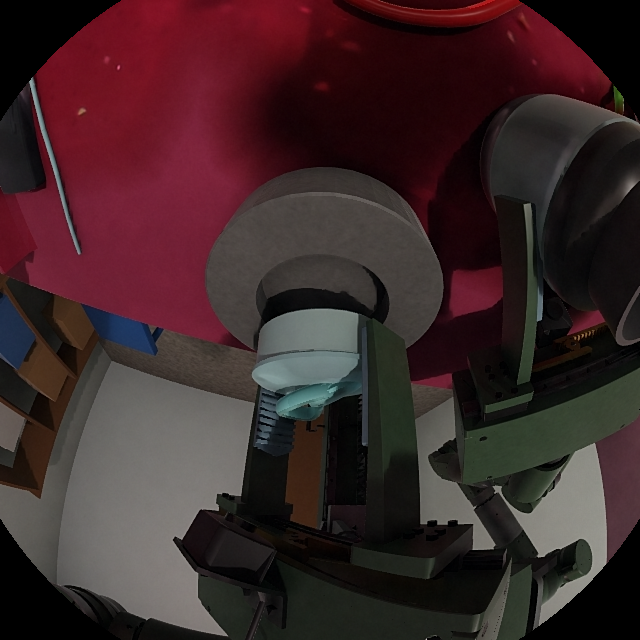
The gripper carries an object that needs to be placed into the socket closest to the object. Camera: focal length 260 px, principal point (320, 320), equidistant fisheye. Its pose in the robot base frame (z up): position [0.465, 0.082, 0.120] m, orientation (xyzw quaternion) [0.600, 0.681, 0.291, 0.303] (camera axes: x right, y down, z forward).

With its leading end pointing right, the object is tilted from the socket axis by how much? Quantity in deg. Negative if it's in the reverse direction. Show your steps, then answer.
Leading end at (321, 339)
30 mm back along its center line: (321, 397)
If it were straight, that would be at (317, 392)
The difference has a component of 4.6 px right
At about 2.17 px/mm, that's 4.6 / 2.17 = 2.1 mm
Its back end leans asin(2.1 / 30) = 4° that way, so its leading end points left
=> -4

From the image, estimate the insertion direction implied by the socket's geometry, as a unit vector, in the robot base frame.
[0.00, 0.00, -1.00]

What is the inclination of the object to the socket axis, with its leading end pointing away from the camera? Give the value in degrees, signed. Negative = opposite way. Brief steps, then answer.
If it were straight, the object would be seen about 54° from end-on
It's seen about 65° from end-on
Its back end leans 65 - 54 = 11° away from the camera, so its leading end points towards the camera
=> -11

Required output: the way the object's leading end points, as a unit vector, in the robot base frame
[-0.19, -0.08, -0.98]

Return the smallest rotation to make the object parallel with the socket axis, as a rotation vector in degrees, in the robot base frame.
[5, -11, 0]

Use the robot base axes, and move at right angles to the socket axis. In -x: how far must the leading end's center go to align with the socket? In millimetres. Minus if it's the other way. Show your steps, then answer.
Move right ≈ -1.0 mm, along [-0.05, 1.00, 0.00]
Move away from the camera ≈ -14.1 mm, along [1.00, 0.05, 0.00]
x: -1.0 × -0.05 + -14.1 × 1.0 = -14.0 mm
=> +14.0

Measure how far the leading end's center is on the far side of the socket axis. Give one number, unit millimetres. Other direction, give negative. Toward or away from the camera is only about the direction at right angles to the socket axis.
+14.1
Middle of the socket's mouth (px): (321, 309)
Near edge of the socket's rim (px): (325, 254)
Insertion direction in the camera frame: [0.06, -0.76, 0.65]
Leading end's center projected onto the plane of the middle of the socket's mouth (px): (322, 327)
